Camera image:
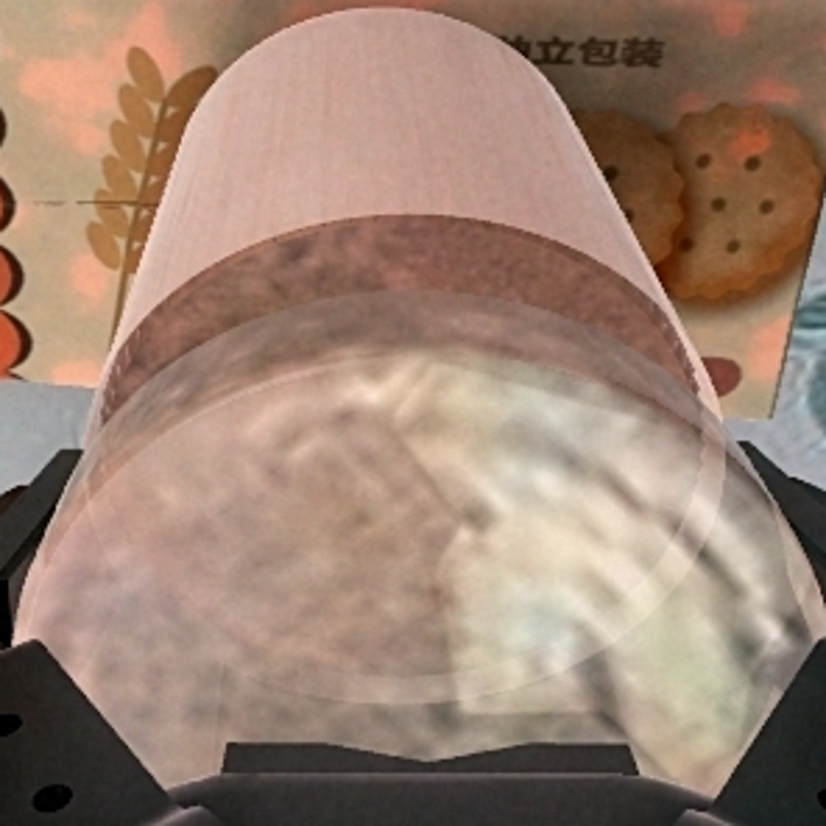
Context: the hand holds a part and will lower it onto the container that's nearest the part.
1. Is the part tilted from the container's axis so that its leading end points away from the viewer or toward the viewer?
Away

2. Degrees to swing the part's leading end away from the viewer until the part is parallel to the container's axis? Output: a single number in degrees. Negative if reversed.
-9

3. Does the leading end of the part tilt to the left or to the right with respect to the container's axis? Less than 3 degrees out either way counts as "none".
none

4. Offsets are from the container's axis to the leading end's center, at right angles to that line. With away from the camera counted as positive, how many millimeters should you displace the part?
-4 mm

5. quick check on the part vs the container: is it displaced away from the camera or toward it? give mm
away from the camera, 4 mm
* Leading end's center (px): [409, 629]
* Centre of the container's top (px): [399, 477]
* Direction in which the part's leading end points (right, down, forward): [0.04, -0.30, 0.95]
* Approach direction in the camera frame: [0.02, -0.44, 0.90]
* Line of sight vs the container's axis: 43 degrees
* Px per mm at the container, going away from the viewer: 6.2
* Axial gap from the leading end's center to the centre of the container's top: 19 mm
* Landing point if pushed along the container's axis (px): [399, 502]
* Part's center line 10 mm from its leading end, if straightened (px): [415, 713]
